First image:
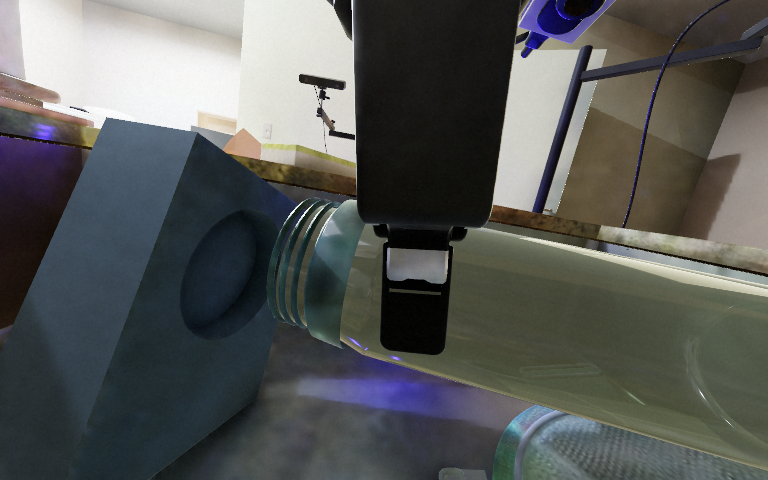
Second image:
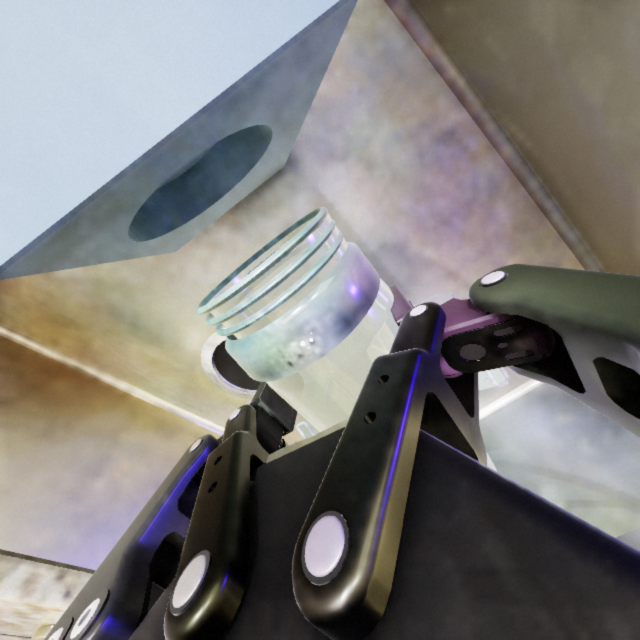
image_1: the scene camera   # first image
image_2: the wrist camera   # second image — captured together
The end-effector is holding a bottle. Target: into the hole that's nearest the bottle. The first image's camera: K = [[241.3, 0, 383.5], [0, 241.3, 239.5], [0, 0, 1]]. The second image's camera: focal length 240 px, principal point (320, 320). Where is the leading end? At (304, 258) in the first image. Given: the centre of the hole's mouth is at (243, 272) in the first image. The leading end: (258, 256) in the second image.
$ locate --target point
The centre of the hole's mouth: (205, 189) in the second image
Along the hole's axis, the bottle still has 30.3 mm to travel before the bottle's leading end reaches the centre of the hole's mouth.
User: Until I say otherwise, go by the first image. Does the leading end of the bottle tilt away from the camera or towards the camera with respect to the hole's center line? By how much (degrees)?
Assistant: 0°
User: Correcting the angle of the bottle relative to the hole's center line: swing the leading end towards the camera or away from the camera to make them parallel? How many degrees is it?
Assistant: 0°
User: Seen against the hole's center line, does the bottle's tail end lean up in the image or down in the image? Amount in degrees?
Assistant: 0°
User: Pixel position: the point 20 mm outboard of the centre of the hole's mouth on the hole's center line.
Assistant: (278, 281)
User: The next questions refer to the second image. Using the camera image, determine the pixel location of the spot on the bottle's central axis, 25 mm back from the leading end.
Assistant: (297, 303)
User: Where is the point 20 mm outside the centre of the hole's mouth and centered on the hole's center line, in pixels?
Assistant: (241, 233)
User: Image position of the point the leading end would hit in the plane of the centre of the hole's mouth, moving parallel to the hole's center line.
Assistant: (197, 181)
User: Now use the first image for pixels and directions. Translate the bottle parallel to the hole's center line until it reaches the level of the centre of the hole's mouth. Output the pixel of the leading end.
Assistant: (251, 246)
